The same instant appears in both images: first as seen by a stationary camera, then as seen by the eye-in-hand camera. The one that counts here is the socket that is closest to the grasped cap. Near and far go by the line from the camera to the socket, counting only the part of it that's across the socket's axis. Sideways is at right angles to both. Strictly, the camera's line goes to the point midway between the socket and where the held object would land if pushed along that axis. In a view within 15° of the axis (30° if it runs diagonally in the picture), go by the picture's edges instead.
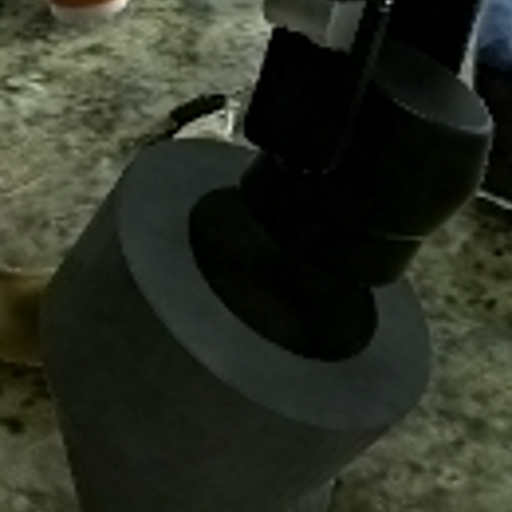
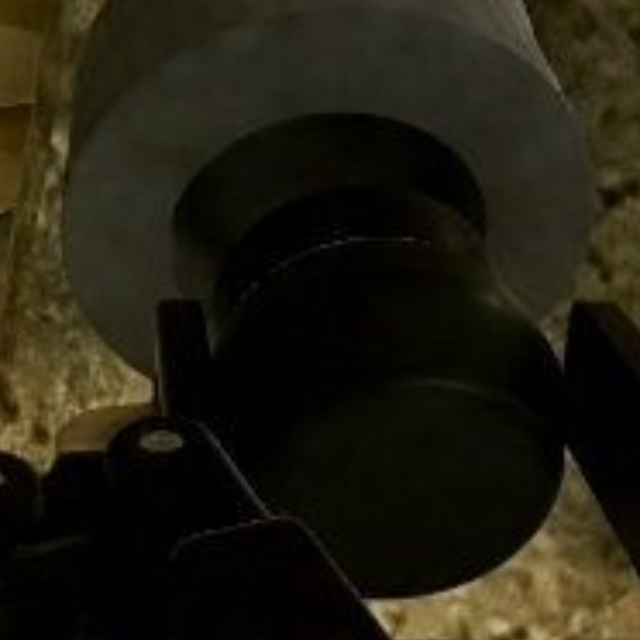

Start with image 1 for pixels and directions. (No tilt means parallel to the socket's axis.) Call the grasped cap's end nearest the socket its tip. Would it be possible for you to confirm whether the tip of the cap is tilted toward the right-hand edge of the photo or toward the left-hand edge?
It is tilted toward the right-hand edge.
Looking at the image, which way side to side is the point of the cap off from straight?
Right
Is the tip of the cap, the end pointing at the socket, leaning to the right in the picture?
Yes
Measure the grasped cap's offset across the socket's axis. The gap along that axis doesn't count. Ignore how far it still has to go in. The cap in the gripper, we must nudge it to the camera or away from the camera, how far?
To the camera, 3 mm.
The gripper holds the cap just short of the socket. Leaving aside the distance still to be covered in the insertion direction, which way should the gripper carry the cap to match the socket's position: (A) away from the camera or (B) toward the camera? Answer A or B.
B
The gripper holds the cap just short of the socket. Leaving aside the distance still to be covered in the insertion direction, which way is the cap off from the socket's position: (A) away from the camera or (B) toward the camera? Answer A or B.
A
